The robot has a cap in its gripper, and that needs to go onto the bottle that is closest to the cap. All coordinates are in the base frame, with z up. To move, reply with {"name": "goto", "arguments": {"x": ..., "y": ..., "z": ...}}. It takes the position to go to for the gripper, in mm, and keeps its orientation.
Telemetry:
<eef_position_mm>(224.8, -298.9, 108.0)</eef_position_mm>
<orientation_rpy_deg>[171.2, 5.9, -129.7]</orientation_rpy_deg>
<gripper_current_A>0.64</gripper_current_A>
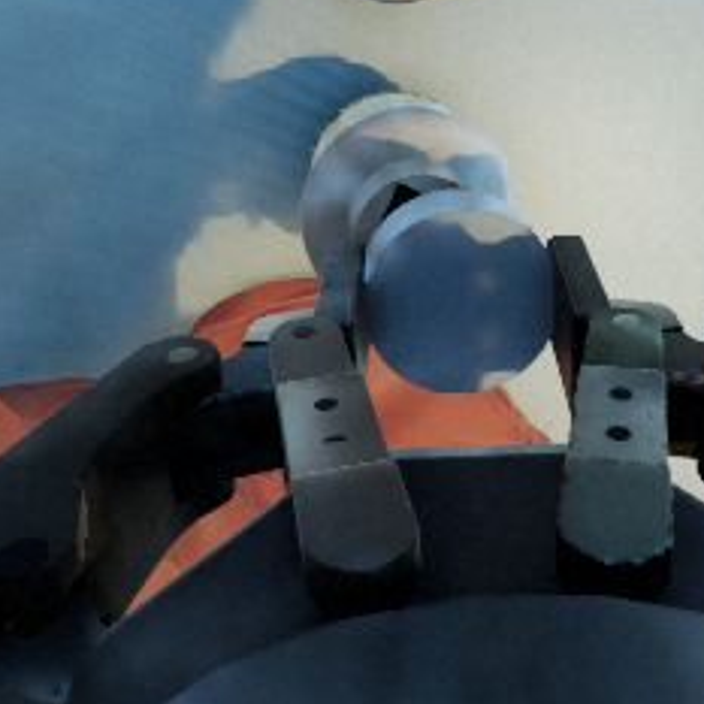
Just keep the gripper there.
{"name": "goto", "arguments": {"x": 224.8, "y": -298.9, "z": 108.0}}
